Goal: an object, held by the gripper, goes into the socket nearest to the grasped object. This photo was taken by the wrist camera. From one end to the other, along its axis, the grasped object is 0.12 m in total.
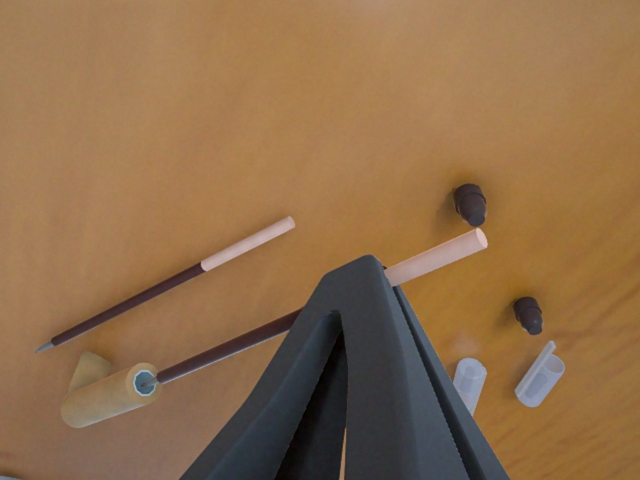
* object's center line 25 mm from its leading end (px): [186, 366]
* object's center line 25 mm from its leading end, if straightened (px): [187, 367]
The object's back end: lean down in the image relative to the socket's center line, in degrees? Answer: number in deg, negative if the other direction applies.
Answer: -1
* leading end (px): [141, 386]
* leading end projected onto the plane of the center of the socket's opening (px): [140, 386]
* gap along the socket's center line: 0.6 mm
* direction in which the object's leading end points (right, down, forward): [-0.72, 0.39, 0.58]
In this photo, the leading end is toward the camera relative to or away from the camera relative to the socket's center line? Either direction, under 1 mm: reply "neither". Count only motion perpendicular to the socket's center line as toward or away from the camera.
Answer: toward
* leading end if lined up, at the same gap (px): [146, 382]
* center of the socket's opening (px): [145, 382]
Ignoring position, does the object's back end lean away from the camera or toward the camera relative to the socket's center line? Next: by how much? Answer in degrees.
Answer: 0°
